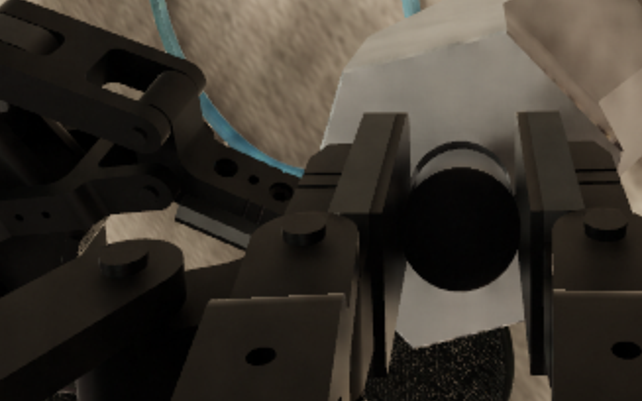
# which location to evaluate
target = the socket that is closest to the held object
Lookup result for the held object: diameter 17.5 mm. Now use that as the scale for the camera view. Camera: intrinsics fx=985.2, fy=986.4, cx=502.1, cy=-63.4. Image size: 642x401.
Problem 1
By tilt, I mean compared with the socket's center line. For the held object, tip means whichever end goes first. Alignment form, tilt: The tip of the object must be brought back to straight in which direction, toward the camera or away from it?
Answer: The tip must be brought back 10° toward the camera.
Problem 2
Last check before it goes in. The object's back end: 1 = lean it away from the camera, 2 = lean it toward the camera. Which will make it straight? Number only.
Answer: 1
